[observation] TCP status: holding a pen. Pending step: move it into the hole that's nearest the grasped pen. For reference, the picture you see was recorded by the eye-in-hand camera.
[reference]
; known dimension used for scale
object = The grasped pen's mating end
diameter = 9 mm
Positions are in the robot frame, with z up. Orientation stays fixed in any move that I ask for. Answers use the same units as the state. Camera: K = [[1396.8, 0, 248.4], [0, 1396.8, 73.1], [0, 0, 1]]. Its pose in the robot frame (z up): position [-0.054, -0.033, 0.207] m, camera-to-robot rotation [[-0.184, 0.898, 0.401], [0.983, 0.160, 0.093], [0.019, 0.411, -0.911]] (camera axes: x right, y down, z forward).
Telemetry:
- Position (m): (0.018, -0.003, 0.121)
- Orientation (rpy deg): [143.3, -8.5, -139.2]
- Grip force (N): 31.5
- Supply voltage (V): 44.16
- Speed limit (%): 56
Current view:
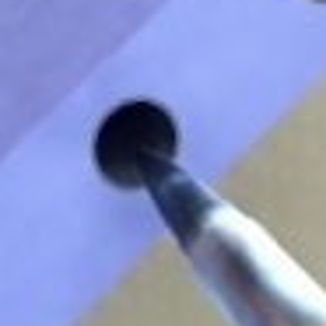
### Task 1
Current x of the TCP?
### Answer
0.018 m
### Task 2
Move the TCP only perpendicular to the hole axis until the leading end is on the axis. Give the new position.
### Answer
(0.018, -0.003, 0.121)
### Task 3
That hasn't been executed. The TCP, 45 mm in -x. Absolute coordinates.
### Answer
(-0.027, -0.003, 0.121)
